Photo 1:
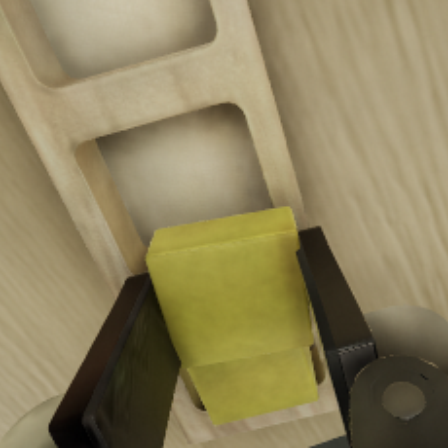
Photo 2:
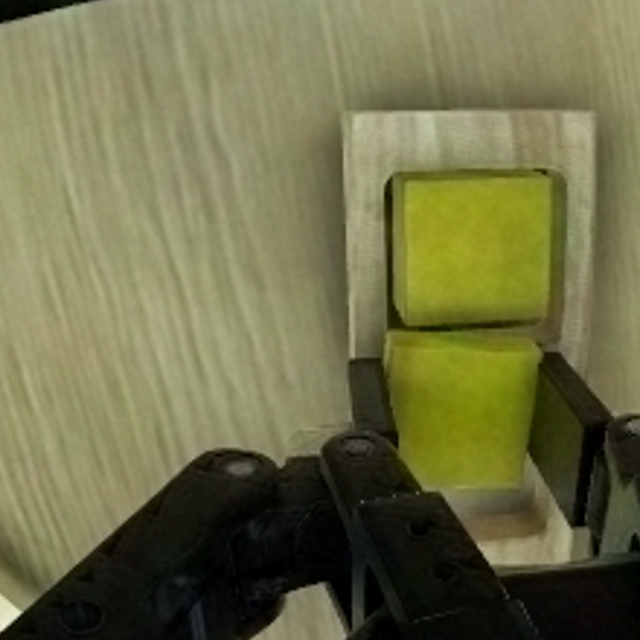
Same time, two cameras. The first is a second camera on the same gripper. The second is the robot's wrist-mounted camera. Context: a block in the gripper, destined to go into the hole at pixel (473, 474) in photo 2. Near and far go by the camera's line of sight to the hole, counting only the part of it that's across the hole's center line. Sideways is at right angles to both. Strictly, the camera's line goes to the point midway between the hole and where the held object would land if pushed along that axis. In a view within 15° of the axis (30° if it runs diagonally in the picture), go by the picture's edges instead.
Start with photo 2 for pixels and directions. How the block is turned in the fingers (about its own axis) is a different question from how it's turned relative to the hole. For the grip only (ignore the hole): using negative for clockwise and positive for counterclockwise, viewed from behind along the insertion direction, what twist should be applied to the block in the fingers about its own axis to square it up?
6°
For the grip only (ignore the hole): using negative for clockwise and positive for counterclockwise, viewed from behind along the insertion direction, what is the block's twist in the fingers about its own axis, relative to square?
-6°
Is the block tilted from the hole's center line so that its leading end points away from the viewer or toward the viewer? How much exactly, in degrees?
1° away
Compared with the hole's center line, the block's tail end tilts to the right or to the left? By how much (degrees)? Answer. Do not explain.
1° left
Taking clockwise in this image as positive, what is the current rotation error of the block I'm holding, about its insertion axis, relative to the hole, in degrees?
+6°
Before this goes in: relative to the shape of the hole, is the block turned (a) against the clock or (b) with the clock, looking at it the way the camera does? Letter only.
b
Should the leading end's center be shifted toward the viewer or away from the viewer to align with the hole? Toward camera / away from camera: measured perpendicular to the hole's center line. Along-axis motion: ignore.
away
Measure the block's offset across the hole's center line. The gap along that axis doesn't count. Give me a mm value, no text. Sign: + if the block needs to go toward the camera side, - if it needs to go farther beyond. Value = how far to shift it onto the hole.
-21.5
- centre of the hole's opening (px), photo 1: (182, 197)
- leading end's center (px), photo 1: (235, 271)
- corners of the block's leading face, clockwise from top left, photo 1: (154, 227), (290, 203), (306, 310), (185, 332)
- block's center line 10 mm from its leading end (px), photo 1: (235, 302)
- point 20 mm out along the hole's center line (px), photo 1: (165, 249)
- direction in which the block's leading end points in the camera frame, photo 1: [-0.07, -0.32, 0.94]
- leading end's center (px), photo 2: (450, 401)
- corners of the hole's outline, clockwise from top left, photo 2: (388, 403), (559, 390), (547, 535), (388, 550)
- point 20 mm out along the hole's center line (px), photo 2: (494, 517)
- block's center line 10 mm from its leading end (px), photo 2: (459, 419)
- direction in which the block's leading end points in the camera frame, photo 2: [-0.03, -0.21, 0.98]
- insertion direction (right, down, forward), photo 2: [-0.05, -0.21, 0.98]
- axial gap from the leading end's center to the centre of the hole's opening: 4.2 mm
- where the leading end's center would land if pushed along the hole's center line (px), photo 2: (447, 394)
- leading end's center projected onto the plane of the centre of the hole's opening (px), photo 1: (235, 260)
